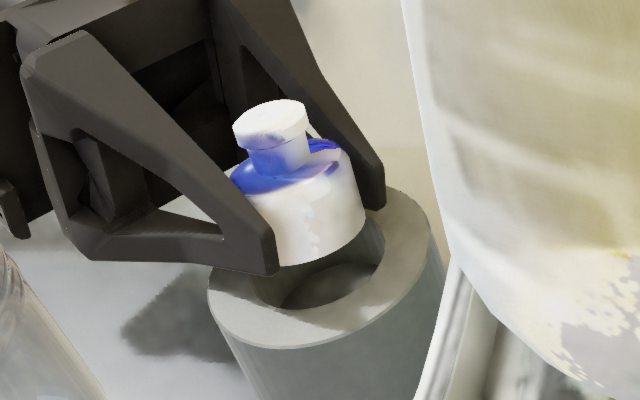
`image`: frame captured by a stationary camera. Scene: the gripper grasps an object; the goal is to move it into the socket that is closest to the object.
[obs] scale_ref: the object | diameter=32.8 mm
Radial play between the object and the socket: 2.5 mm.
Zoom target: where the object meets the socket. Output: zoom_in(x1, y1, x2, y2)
zoom_in(160, 20, 480, 340)
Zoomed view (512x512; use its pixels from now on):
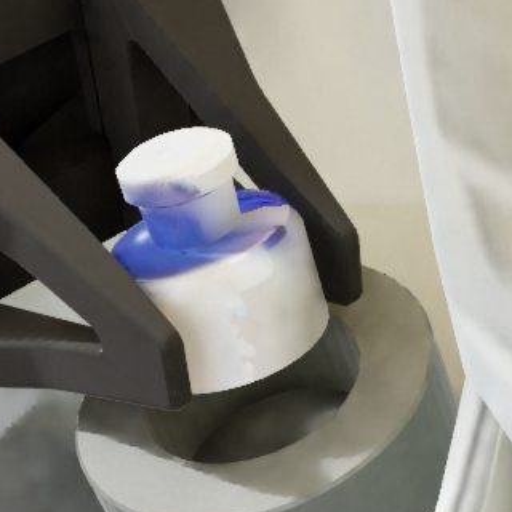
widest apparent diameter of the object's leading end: 201 px
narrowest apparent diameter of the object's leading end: 92 px
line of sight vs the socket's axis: 51°
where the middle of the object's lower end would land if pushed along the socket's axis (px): (249, 379)
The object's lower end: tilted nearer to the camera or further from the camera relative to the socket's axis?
nearer
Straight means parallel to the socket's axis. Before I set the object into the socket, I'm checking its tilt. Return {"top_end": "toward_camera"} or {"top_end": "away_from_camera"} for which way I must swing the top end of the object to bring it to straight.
{"top_end": "toward_camera"}
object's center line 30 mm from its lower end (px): (176, 174)
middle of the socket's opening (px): (250, 380)
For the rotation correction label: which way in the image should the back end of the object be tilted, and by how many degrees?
Left, 5°
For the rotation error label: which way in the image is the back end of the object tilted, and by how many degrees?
Right, 5°
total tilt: 11°
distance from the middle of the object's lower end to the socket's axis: 0 mm
